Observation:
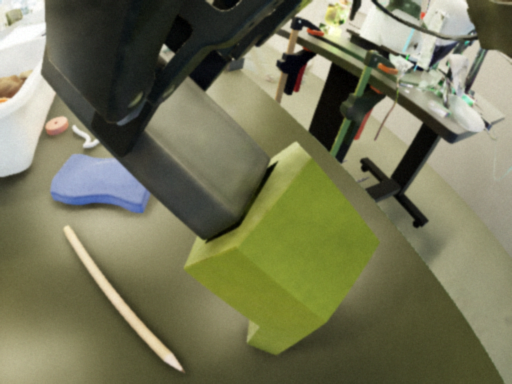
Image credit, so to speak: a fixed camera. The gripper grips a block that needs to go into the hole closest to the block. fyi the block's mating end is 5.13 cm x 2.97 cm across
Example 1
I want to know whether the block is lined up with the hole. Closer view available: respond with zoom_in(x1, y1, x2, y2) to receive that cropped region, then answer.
zoom_in(110, 90, 310, 290)
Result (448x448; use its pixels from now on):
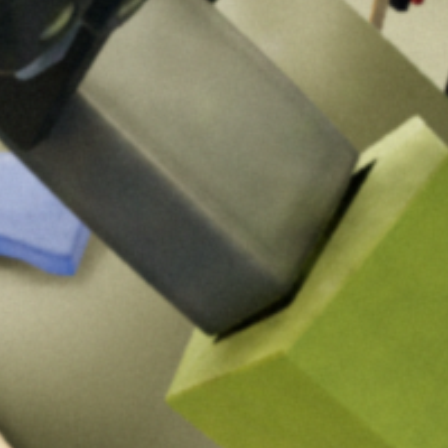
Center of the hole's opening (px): [298, 247]
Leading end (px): [292, 244]
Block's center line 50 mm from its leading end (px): [132, 90]
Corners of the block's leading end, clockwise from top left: [294, 210], [367, 156], [290, 297], [210, 342]
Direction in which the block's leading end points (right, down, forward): [0.69, 0.68, 0.25]
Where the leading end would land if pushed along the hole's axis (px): [299, 250]
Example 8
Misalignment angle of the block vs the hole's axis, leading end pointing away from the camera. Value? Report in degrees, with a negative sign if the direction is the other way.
1
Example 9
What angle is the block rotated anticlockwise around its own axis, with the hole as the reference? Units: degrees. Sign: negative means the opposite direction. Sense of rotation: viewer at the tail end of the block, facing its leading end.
3
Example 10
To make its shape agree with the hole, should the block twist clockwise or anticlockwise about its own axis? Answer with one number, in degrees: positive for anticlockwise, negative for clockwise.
-3
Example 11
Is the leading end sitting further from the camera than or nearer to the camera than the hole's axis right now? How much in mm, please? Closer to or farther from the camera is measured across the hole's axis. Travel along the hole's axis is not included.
Hard to tell from this view: probably between 10.0 mm nearer and 1.0 mm further. A closer look or another angle would help.
